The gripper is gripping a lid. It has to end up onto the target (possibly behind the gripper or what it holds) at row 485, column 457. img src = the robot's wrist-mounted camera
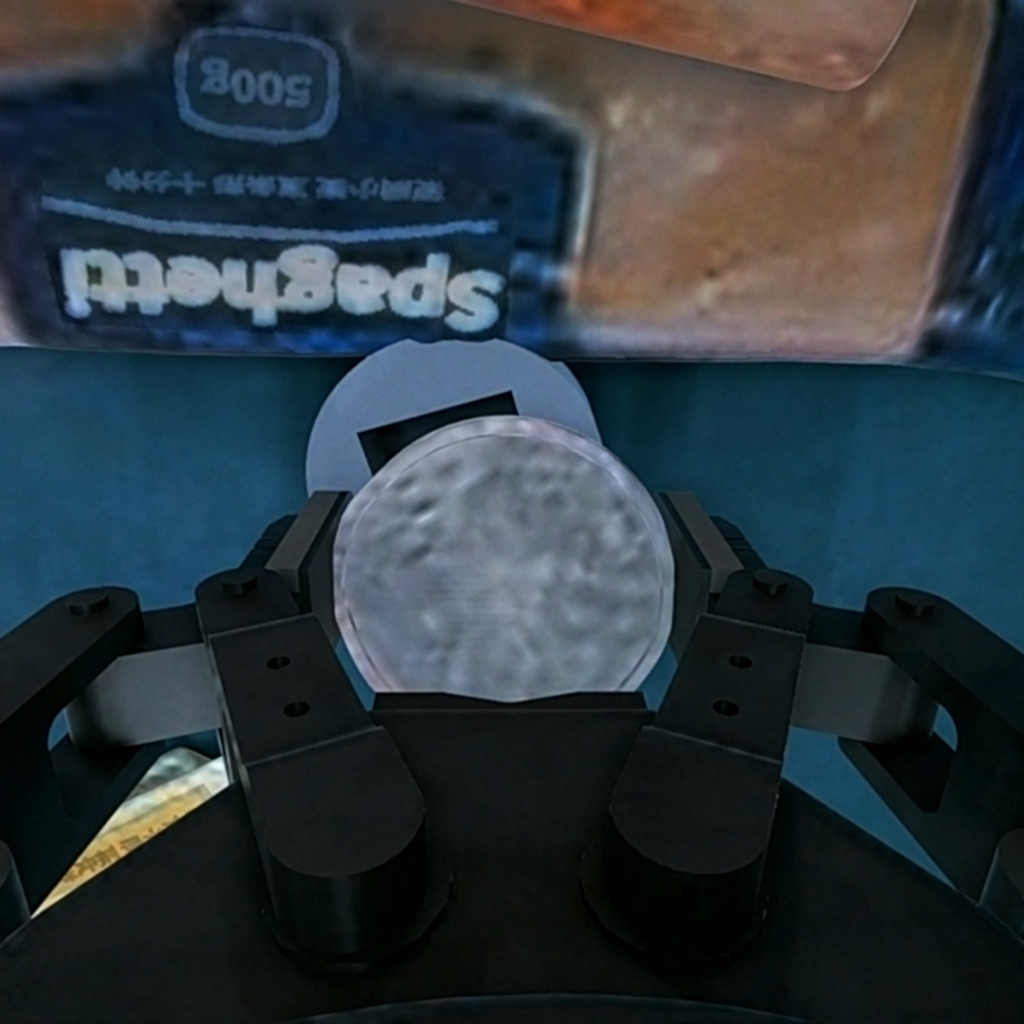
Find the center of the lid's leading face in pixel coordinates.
[502, 581]
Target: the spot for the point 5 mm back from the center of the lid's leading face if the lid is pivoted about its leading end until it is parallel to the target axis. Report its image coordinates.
[502, 593]
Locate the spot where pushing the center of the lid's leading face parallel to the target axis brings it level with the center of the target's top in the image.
[504, 546]
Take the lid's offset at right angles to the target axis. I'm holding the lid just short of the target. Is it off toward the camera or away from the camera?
It's off away from the camera.
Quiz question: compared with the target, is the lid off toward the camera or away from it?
Away from it
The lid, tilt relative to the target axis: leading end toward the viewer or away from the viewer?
Away
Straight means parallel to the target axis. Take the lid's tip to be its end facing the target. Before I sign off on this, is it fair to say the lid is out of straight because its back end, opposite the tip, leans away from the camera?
No
